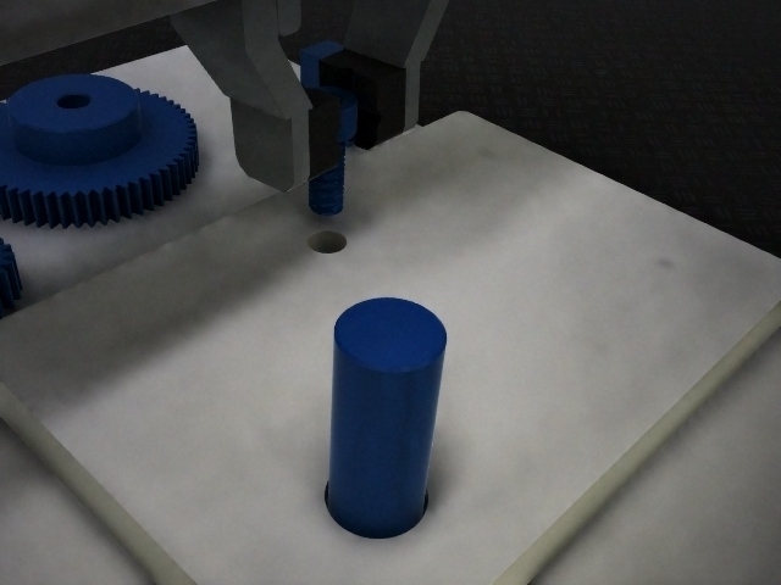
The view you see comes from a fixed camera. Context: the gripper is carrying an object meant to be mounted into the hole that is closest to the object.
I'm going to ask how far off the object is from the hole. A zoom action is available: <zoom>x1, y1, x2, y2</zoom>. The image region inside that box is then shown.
<zoom>270, 140, 400, 270</zoom>
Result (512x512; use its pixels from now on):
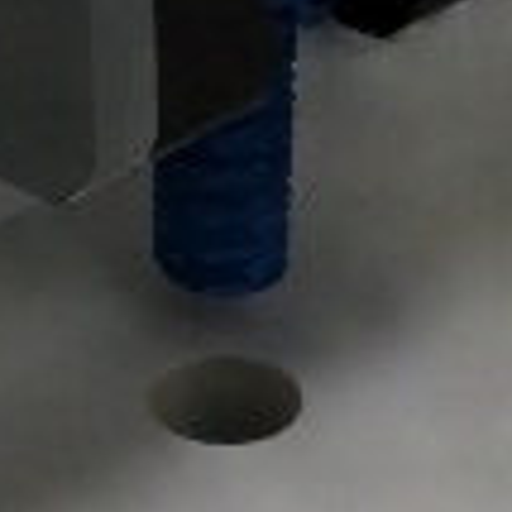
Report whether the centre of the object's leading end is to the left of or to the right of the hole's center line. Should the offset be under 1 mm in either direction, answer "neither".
neither
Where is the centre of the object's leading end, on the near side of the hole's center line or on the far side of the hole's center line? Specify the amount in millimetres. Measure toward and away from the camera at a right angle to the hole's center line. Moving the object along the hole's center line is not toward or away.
far side, 10 mm
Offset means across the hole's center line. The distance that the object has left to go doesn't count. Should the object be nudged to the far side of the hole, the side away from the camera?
No
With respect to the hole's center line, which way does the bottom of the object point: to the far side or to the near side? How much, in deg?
near side, 1°
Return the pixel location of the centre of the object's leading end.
(220, 260)
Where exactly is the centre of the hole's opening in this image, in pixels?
(224, 397)
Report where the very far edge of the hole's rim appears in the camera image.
(225, 353)
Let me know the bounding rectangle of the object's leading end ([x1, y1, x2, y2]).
[151, 224, 288, 297]
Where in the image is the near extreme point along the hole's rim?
(223, 442)
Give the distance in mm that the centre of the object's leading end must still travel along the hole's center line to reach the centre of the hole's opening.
3 mm
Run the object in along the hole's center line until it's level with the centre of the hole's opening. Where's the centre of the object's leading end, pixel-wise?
(219, 301)
